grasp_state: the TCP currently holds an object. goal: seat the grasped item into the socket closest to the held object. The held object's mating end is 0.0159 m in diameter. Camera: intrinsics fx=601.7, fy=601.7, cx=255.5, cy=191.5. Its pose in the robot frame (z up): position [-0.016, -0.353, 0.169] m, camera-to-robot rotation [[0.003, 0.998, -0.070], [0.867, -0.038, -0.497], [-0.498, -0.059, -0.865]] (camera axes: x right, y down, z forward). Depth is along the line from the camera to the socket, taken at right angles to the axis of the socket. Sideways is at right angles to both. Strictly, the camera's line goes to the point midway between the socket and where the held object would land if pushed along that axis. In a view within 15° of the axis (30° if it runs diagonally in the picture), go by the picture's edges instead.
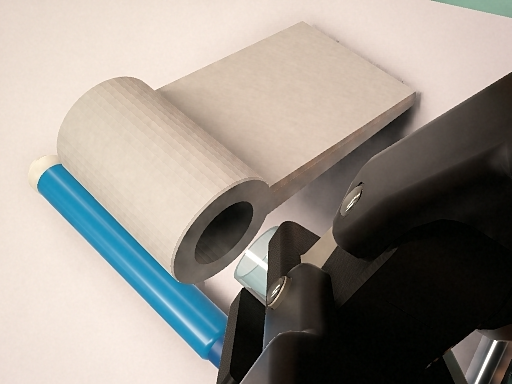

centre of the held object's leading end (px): (257, 252)
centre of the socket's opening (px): (224, 233)
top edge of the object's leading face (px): (280, 226)
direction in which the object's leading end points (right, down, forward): [-0.73, -0.59, 0.34]
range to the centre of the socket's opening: 12.9 cm
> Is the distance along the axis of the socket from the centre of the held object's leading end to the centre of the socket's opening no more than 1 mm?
no
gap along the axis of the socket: 4.2 mm
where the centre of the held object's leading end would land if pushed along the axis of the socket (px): (245, 241)
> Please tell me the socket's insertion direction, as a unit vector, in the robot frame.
[-0.61, -0.79, 0.00]
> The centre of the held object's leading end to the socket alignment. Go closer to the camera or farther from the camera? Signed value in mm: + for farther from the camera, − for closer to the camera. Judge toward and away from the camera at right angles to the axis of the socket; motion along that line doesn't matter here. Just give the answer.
-11.0
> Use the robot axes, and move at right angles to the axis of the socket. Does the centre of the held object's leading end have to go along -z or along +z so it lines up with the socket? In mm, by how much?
+z, 10.8 mm
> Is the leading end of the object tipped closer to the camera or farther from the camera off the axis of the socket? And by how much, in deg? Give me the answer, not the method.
closer, 6°
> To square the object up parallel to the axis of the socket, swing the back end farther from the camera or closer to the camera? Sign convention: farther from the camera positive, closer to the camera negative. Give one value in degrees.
-6
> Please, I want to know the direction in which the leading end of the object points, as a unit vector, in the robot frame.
[-0.62, -0.78, 0.10]
